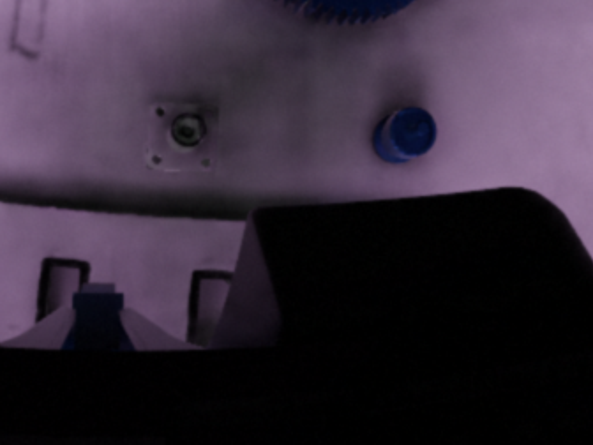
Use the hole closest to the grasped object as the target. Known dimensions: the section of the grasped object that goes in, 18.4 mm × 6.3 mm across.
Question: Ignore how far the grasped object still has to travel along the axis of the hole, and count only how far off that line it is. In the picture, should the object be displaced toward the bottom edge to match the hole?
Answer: No

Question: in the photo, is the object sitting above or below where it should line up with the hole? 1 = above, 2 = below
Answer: 2

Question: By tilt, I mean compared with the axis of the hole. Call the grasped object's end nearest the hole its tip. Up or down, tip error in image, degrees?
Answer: Up 13°

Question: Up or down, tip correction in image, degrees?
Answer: Down 13°

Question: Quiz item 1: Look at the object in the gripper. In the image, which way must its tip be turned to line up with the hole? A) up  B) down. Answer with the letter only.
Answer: B

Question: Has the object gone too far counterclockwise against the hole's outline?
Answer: Yes

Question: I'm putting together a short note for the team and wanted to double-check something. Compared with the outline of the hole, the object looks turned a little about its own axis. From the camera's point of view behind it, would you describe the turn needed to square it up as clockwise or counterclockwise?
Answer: Clockwise

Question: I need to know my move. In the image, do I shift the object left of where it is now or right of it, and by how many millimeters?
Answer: Left of it, 9.1 mm

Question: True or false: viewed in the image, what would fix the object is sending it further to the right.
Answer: False

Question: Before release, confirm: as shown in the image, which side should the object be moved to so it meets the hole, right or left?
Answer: Left
